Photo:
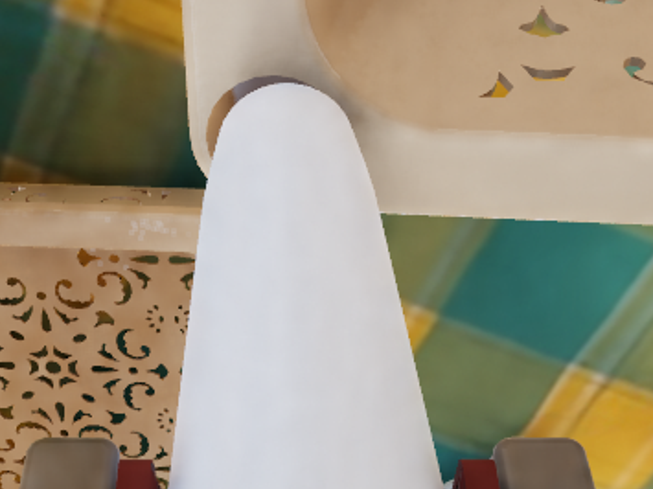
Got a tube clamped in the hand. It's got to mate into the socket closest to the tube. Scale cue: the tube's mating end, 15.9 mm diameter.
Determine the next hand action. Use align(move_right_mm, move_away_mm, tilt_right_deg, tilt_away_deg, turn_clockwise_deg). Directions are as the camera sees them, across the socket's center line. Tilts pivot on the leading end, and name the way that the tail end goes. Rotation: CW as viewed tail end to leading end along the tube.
align(-1.3, 2.5, -5, 9, 0)

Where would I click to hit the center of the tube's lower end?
(286, 148)

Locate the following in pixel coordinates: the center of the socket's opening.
(276, 139)

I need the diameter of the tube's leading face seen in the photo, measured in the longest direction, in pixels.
138 px

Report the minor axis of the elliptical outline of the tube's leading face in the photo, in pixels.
129 px

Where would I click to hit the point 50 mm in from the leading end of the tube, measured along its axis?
(299, 392)

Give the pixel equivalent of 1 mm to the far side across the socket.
7.6

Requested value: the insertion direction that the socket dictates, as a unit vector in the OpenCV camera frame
[0.10, -0.58, 0.81]

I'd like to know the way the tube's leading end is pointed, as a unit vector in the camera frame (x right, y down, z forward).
[0.00, -0.46, 0.89]

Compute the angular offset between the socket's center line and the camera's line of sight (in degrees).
29°

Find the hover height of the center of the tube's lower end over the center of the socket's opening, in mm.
6.1 mm

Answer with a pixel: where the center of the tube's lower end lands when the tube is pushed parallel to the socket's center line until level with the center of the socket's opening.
(290, 122)

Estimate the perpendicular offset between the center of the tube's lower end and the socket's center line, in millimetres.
2.8 mm
